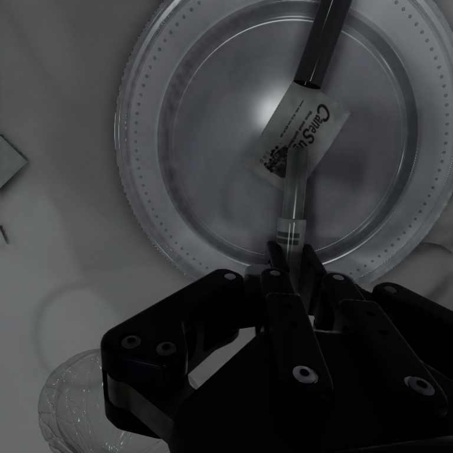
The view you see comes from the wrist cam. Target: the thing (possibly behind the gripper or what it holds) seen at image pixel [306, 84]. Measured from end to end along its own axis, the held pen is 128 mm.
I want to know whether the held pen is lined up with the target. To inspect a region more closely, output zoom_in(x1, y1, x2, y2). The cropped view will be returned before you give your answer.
zoom_in(190, 20, 420, 250)
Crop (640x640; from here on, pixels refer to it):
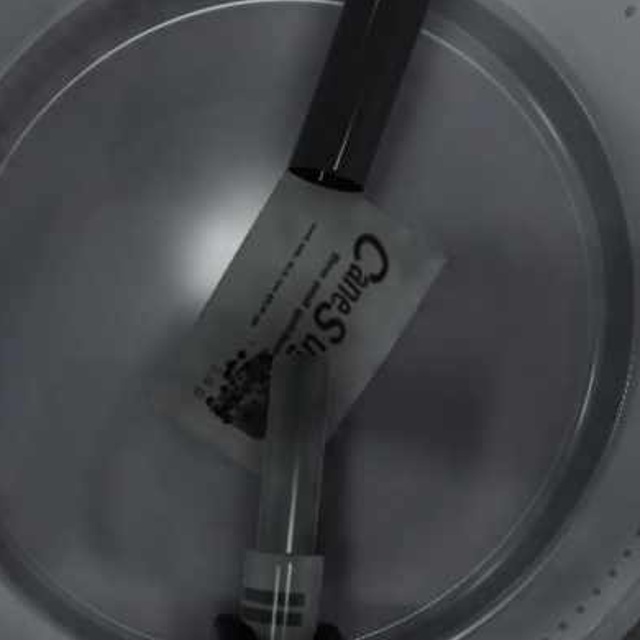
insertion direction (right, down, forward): [0.29, -0.91, -0.30]
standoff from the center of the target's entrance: 30.9 mm
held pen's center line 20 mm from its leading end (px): [292, 467]
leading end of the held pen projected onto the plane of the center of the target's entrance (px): [365, 185]
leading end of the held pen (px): [302, 359]
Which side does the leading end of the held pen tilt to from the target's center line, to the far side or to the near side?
far side
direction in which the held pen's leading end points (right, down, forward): [0.07, -0.99, -0.09]
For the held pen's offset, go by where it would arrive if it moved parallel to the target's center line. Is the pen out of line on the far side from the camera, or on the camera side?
On the camera side, 5.0 mm.
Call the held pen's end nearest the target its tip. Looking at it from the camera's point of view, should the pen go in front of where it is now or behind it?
behind
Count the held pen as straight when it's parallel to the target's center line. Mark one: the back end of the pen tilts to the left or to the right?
right
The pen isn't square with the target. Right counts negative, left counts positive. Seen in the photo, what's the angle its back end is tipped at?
-15°
